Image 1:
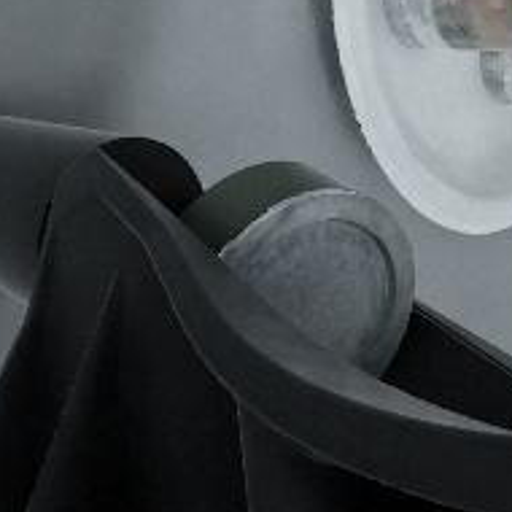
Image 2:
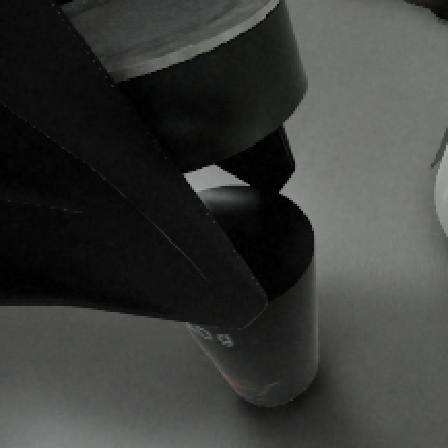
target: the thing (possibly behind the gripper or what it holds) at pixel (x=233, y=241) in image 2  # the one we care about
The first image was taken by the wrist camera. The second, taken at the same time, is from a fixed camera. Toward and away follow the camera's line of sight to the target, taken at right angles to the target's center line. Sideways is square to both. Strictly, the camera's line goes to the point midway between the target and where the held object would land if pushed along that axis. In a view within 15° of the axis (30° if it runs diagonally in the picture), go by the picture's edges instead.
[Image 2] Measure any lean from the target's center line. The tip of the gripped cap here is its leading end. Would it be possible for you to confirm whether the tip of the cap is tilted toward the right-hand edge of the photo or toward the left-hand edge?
It is tilted toward the right-hand edge.

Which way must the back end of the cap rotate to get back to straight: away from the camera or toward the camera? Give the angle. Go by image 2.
Toward the camera, 10.6°

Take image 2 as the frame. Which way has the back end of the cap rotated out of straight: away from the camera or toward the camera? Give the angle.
Away from the camera, 10.6°

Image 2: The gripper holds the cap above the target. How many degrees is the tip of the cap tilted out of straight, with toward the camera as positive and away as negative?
+10.6°
